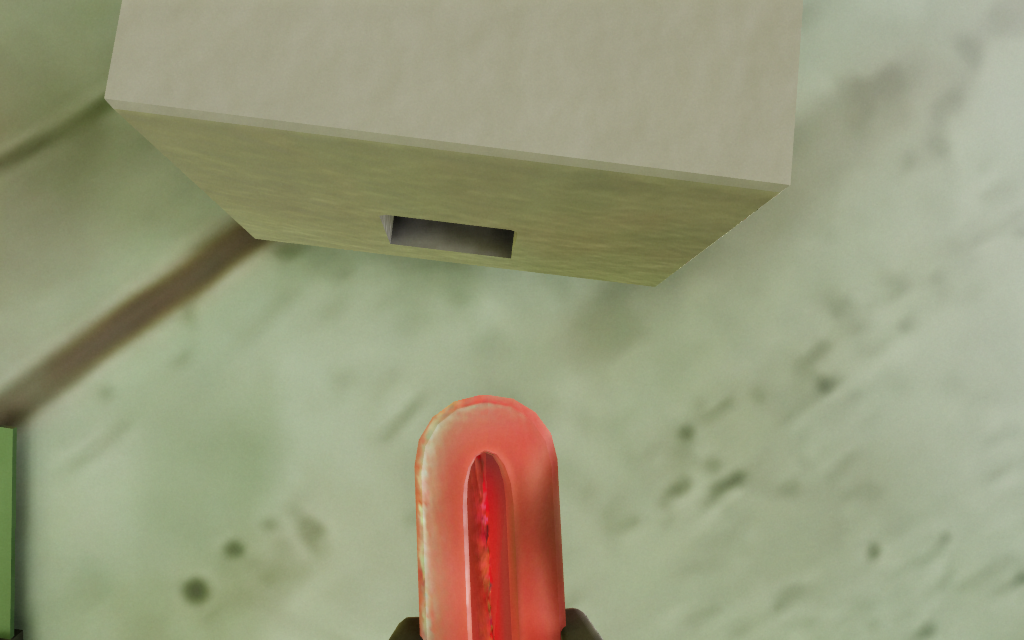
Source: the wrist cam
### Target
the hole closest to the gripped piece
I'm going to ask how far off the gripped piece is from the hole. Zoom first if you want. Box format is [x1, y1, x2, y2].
[210, 90, 760, 640]
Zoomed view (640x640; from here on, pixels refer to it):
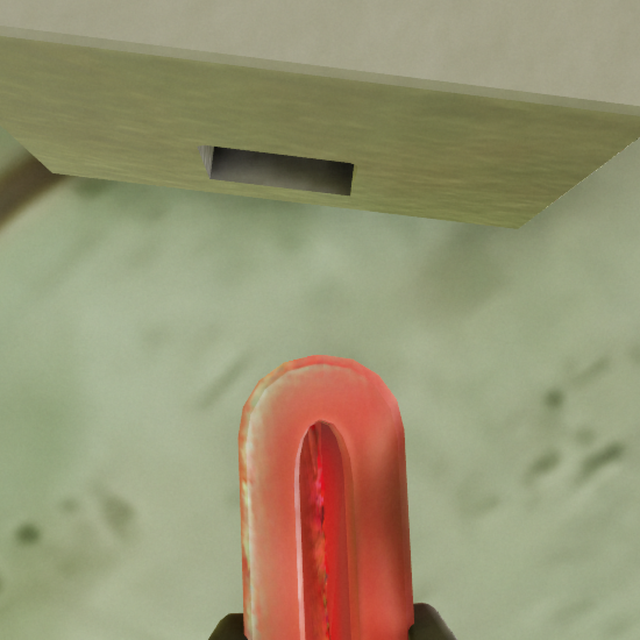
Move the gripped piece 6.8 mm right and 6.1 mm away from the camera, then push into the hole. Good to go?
Not yet. That move goes the wrong way. Swing the gripped piece's tail end 9.0° left, pivoting on its leading end. Shift the gripped piece 6.8 mm left and 6.1 mm away from the camera. Then slide it straight in.
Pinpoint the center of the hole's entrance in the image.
[279, 172]
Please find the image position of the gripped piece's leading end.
[317, 357]
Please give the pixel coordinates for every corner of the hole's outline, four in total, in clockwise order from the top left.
[195, 144], [359, 164], [350, 196], [209, 179]
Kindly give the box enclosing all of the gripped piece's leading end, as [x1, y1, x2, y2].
[270, 352, 366, 361]
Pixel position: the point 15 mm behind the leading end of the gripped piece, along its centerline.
[322, 495]
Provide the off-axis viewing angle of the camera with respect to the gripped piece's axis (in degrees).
88.2°
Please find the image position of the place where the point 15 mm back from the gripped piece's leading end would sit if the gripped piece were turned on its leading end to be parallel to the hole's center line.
[301, 495]
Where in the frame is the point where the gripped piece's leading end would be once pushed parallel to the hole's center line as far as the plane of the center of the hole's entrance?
[339, 167]
